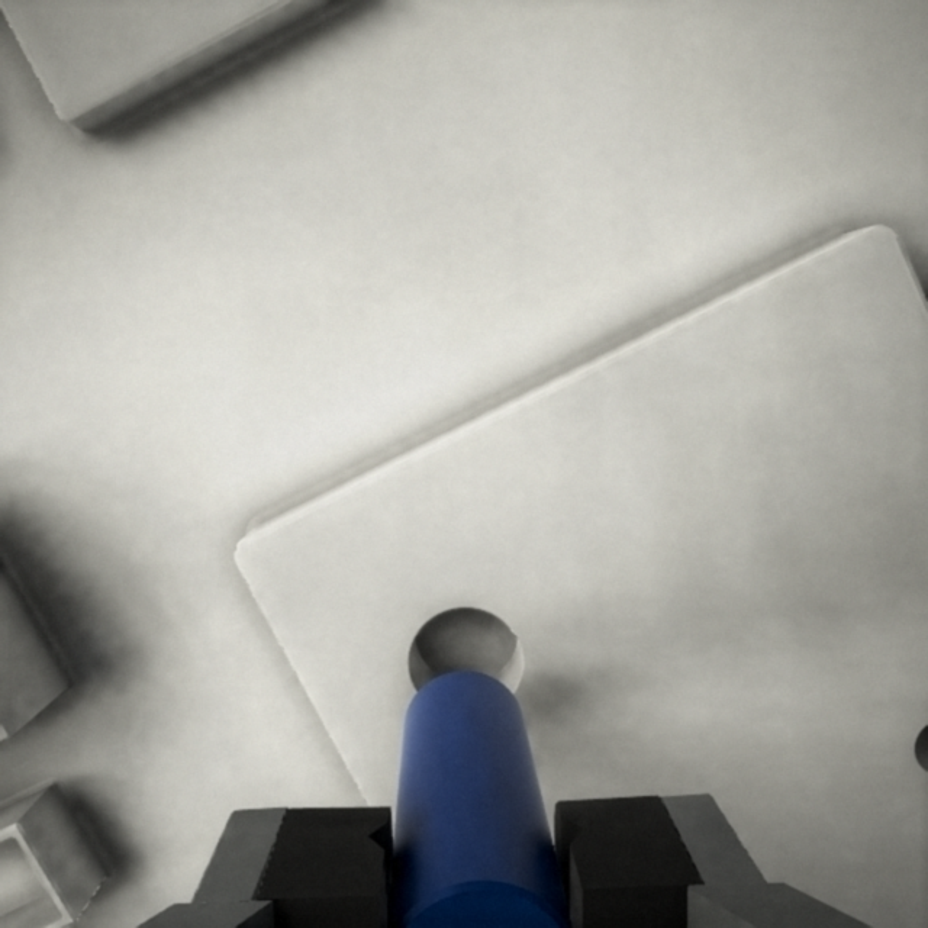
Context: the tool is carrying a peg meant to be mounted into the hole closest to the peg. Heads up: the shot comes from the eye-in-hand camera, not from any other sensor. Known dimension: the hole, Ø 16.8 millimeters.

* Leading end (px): [464, 727]
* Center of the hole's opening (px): [465, 663]
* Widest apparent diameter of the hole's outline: 114 px
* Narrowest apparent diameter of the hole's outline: 108 px
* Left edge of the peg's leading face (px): [403, 727]
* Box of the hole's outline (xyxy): [409, 608, 522, 717]
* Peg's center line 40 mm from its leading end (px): [476, 909]
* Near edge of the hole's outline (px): [466, 607]
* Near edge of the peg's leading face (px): [464, 669]
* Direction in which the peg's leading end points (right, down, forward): [-0.03, -0.12, 0.99]
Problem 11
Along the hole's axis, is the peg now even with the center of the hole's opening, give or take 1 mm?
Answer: No
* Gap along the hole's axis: 14 mm
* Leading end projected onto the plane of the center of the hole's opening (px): [464, 688]
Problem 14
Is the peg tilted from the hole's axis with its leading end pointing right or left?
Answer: Left
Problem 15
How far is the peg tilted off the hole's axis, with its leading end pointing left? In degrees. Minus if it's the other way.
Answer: 2
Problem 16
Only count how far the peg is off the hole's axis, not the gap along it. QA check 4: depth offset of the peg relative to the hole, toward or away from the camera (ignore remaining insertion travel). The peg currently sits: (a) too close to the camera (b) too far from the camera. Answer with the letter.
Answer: b
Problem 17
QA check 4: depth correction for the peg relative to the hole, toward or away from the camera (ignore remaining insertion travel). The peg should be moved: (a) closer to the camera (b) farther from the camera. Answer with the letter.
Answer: a
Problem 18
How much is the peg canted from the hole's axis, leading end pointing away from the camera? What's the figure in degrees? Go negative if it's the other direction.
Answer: 1
